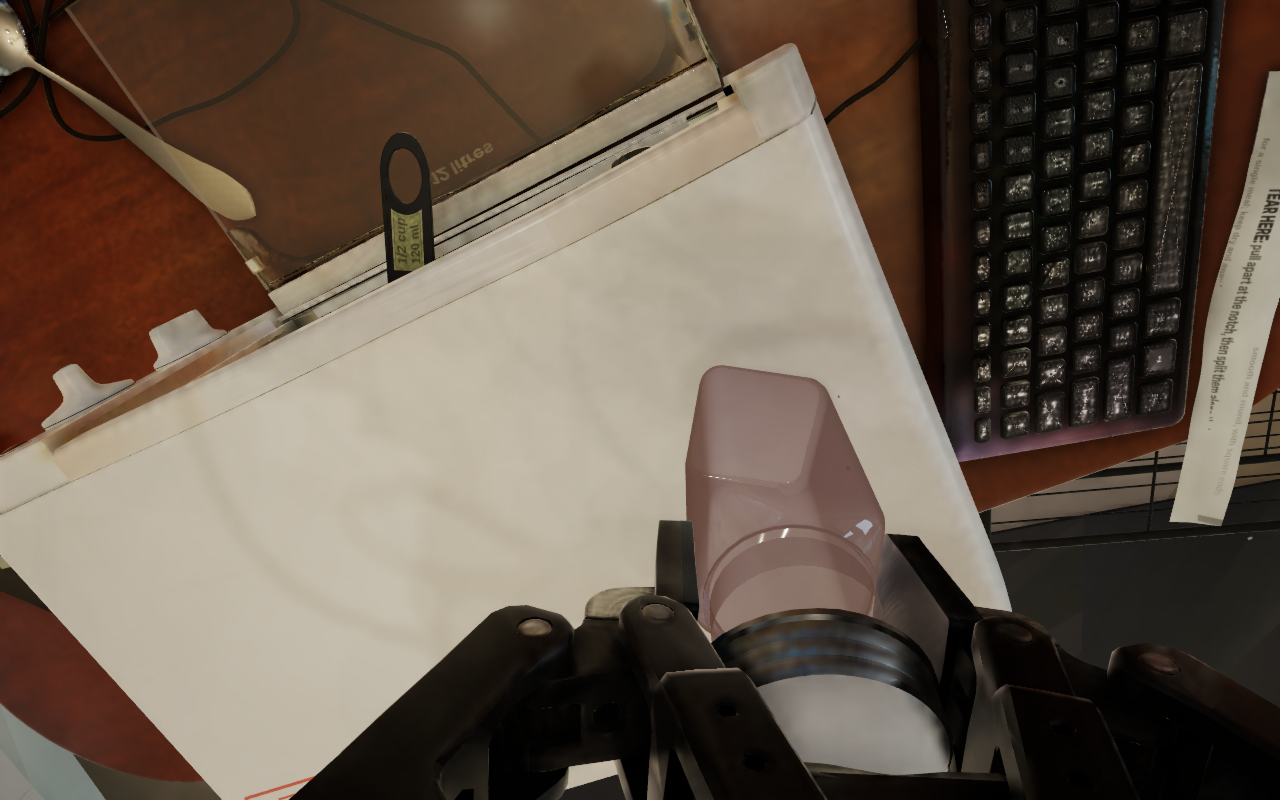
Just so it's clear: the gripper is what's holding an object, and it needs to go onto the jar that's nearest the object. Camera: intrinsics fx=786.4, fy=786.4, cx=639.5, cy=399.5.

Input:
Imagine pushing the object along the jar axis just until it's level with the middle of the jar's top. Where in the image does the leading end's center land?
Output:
(792, 600)

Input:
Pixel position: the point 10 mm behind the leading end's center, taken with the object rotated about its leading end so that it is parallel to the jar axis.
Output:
(814, 744)

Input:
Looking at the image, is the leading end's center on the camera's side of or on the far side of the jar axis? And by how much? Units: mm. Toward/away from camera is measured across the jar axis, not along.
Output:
camera's side, 10 mm

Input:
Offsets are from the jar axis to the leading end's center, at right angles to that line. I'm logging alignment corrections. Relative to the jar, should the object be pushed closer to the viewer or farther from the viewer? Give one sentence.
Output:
It should be pushed farther from the viewer.

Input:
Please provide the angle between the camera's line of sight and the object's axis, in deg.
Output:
51 degrees

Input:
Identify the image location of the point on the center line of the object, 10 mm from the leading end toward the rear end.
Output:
(814, 750)

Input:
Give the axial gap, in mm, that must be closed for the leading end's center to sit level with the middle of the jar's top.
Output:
28 mm

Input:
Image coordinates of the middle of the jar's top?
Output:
(799, 639)

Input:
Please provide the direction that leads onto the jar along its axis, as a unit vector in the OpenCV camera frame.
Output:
[0.08, -0.39, 0.92]

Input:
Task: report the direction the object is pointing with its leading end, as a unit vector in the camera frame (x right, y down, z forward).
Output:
[0.06, -0.51, 0.86]

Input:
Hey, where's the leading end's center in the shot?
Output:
(807, 699)

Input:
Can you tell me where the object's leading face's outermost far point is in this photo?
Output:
(819, 777)

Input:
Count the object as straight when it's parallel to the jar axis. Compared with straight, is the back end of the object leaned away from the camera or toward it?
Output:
Away from the camera

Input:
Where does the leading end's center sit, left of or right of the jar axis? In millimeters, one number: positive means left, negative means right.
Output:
0

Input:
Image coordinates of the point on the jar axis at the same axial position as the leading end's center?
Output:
(816, 743)

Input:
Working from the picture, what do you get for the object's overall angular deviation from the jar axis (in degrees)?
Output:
8 degrees
